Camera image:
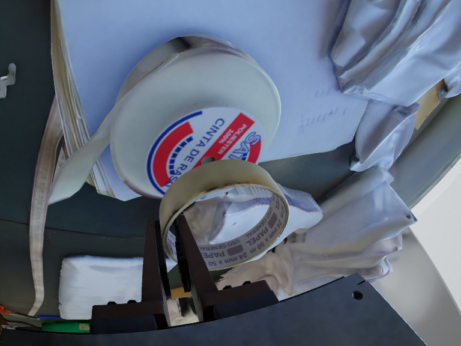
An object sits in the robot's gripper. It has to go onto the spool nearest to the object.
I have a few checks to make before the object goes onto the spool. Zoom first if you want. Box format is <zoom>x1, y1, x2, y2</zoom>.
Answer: <zoom>90, 60, 320, 290</zoom>
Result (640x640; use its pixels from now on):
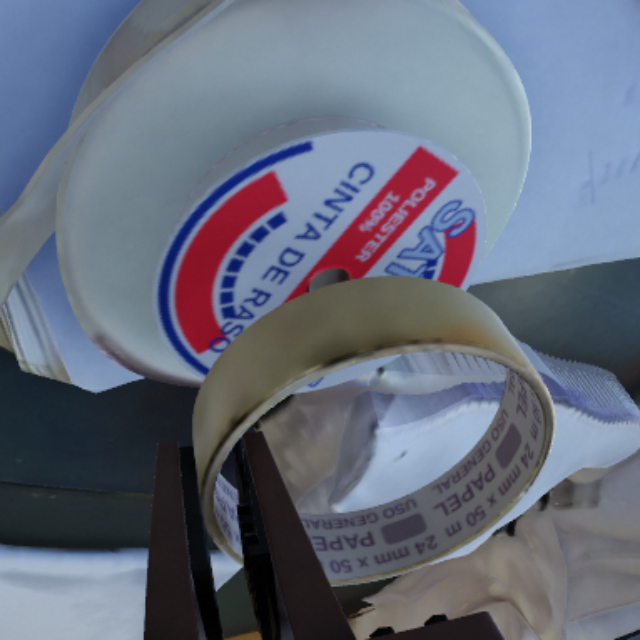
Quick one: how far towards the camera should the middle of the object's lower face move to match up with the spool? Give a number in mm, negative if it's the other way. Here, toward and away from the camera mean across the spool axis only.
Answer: +24
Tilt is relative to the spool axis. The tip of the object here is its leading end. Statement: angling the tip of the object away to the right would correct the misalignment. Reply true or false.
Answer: false
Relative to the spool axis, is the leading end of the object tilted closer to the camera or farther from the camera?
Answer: Farther
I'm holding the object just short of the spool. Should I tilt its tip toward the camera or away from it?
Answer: Toward the camera.
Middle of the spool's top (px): (330, 285)
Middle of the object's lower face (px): (361, 417)
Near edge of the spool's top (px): (275, 148)
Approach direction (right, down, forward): [-0.37, -0.71, 0.60]
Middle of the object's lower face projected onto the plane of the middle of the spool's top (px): (333, 353)
